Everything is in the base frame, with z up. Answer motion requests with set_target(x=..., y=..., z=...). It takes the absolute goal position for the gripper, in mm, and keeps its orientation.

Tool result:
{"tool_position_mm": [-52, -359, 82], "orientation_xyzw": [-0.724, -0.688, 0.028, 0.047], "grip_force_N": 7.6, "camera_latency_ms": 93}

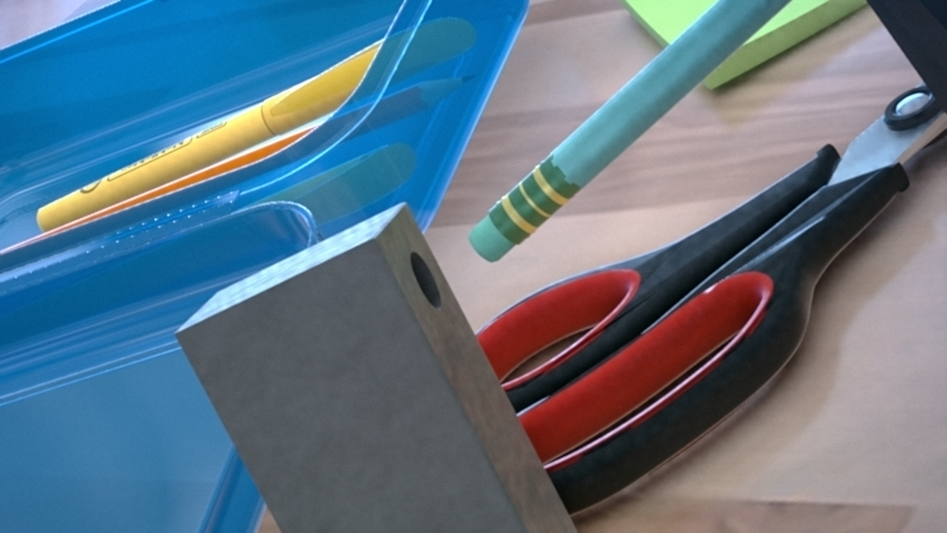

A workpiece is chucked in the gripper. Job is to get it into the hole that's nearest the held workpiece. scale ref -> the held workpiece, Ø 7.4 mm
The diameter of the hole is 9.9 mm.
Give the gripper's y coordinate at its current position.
-359

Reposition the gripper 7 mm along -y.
set_target(x=-52, y=-366, z=82)
